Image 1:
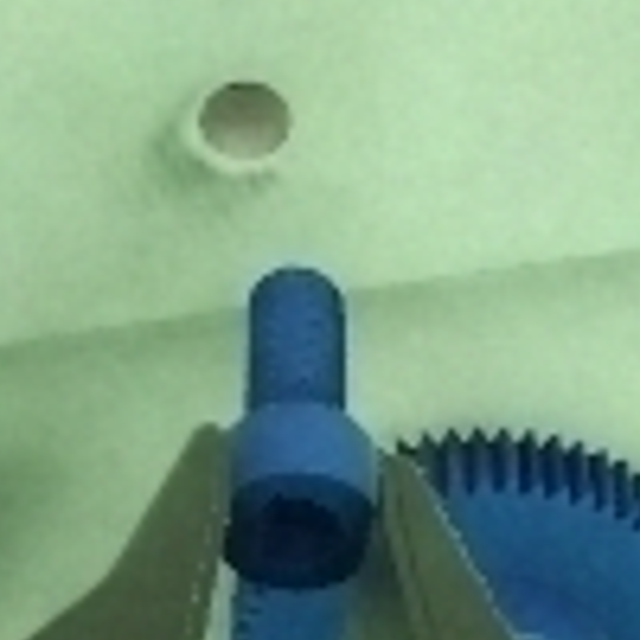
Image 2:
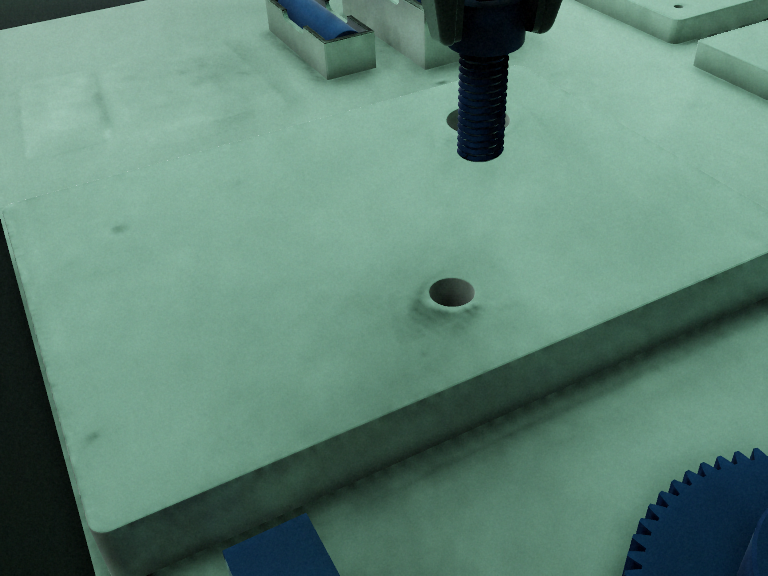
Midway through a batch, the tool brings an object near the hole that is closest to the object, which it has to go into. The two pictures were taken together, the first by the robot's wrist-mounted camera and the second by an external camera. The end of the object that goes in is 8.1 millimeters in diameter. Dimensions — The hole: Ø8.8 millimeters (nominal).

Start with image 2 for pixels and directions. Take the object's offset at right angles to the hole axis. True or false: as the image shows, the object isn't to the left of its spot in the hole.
True
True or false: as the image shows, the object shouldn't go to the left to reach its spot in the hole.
False
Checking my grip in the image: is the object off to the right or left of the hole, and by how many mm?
Right, 5 mm
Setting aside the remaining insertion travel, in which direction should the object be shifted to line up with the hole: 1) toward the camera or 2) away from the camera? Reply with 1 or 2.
1
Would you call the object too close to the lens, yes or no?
No
